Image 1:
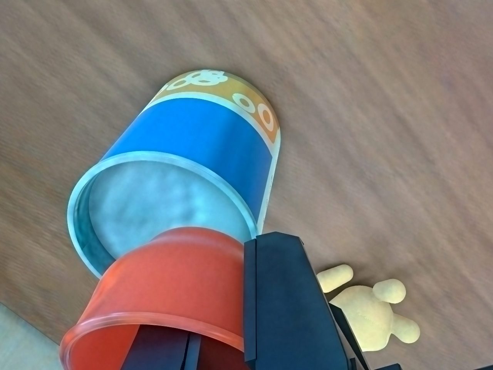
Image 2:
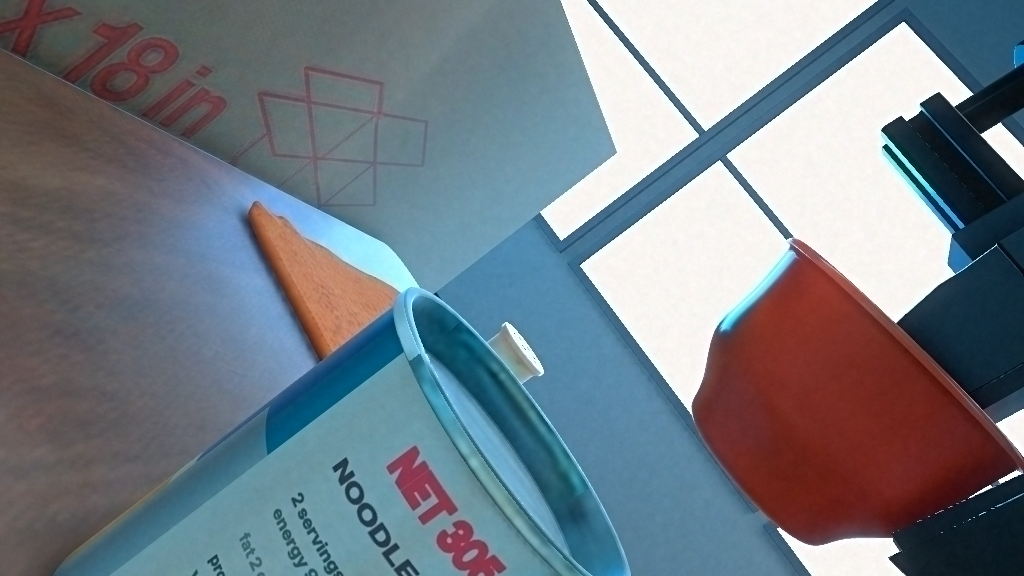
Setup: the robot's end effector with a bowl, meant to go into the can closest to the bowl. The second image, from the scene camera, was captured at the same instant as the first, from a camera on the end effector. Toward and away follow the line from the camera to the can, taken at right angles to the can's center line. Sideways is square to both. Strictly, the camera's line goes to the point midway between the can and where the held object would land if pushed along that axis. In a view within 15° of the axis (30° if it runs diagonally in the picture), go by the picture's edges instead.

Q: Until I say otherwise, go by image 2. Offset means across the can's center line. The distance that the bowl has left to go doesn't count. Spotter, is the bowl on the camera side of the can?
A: Yes
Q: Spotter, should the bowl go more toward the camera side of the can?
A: No
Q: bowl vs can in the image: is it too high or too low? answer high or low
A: low
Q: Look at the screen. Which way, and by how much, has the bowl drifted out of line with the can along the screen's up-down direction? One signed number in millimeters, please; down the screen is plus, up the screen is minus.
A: +27 mm
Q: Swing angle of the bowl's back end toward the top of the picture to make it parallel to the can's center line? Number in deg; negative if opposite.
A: -5
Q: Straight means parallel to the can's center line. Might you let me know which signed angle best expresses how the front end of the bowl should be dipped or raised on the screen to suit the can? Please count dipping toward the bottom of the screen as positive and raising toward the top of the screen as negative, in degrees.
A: -5°
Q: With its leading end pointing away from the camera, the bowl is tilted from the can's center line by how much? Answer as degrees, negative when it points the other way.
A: 8
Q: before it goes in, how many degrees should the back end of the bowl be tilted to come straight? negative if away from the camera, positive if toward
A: -8°
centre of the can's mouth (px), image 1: (161, 241)
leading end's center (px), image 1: (203, 261)
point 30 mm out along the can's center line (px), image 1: (127, 311)
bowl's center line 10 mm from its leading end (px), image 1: (194, 294)
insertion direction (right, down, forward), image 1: [0.16, -0.53, 0.84]
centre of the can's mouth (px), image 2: (522, 432)
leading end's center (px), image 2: (746, 477)
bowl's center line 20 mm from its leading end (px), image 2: (843, 395)
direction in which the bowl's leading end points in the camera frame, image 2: [-0.70, 0.69, 0.21]
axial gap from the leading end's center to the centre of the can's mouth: 27 mm
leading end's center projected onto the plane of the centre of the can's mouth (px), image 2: (614, 570)
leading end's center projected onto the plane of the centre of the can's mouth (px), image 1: (223, 202)
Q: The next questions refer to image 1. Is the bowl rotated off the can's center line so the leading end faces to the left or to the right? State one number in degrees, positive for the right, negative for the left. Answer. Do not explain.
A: -5
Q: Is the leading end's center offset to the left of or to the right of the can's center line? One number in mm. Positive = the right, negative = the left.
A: 13
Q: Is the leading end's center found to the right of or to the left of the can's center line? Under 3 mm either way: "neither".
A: right
